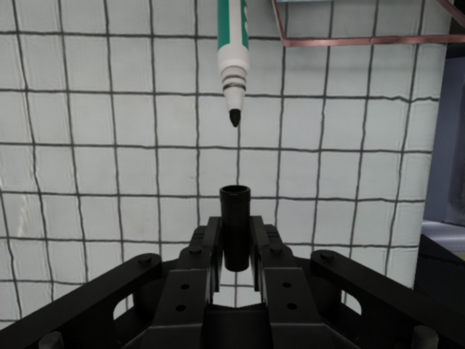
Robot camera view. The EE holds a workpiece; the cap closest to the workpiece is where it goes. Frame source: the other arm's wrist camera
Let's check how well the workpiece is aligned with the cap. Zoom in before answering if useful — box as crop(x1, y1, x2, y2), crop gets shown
crop(150, 40, 330, 220)
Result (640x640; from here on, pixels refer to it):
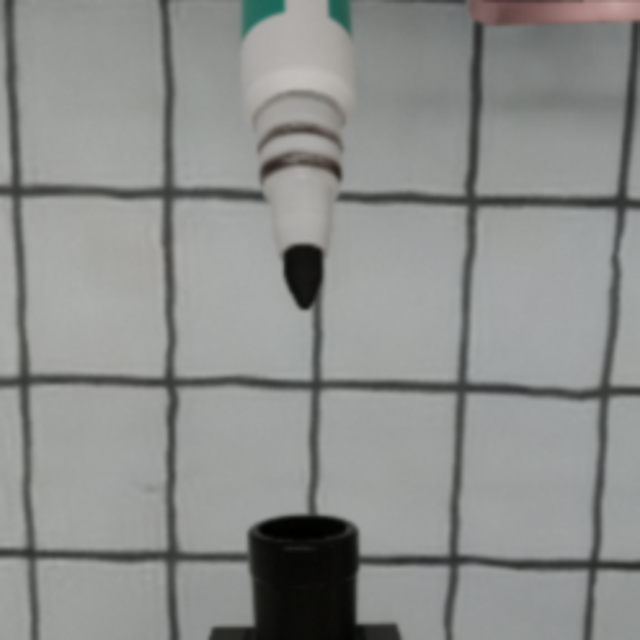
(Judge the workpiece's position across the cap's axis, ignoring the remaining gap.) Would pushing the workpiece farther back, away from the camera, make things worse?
No
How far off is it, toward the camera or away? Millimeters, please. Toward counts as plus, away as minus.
+4.7 mm
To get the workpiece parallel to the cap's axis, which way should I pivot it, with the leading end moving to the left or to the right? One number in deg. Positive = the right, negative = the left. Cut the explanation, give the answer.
0
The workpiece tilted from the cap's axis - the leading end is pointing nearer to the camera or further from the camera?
Nearer
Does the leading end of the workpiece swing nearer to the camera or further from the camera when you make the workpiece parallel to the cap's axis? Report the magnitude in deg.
Further, 30°
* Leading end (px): [304, 308]
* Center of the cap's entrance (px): [303, 527]
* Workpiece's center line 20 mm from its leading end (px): [300, 177]
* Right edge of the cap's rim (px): [347, 526]
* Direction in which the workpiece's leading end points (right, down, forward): [0.02, 0.95, -0.30]
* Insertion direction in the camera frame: [0.03, 0.97, 0.22]
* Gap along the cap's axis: 31.6 mm
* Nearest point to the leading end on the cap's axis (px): [297, 306]
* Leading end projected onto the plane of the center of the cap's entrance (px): [310, 536]
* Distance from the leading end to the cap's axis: 4.8 mm
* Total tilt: 30°
